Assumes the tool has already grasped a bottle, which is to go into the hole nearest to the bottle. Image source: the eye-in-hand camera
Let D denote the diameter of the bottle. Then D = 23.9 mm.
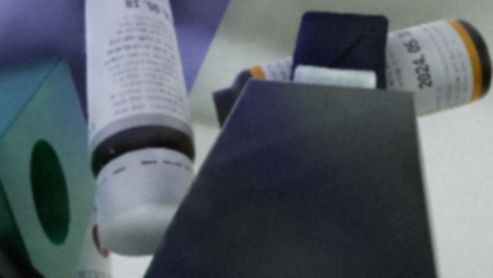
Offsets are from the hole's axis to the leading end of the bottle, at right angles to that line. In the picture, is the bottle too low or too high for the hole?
It's too high in the picture.
